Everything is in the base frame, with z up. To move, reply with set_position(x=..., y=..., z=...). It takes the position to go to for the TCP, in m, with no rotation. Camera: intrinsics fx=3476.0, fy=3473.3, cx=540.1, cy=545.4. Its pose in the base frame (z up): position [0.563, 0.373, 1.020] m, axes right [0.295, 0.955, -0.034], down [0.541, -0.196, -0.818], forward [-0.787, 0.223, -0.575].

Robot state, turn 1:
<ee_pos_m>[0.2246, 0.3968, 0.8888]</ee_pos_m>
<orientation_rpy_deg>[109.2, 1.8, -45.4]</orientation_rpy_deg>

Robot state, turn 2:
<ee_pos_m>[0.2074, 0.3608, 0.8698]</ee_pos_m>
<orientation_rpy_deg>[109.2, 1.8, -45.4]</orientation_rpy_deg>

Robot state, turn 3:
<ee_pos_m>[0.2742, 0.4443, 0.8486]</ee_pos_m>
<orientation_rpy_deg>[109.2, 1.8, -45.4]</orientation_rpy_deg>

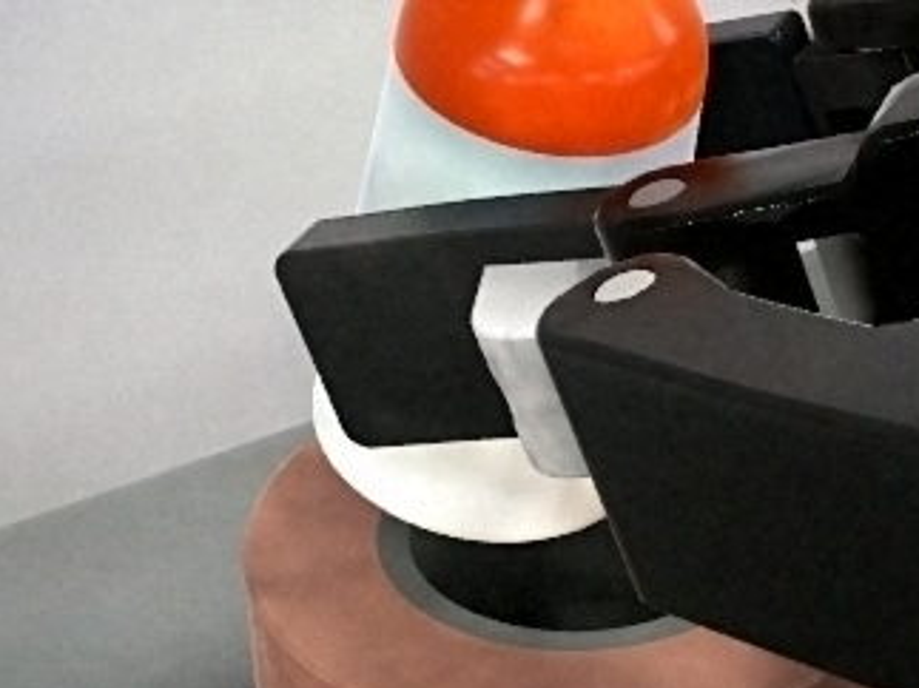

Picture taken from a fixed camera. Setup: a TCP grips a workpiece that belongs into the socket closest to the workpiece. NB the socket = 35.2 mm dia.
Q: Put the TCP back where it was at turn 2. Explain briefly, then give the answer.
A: Now at [0.2742, 0.4443, 0.8486]
Move by [-0.0668, -0.0835, 0.0212]
x: 0.2742 - 0.0668 = 0.2074
y: 0.4443 - 0.0835 = 0.3608
z: 0.8486 + 0.0212 = 0.8698
Final answer: set_position(x=0.2074, y=0.3608, z=0.8698)

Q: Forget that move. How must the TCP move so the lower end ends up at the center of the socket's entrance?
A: set_position(x=0.2799, y=0.4529, z=0.8388)

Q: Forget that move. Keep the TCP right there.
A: set_position(x=0.2742, y=0.4443, z=0.8486)
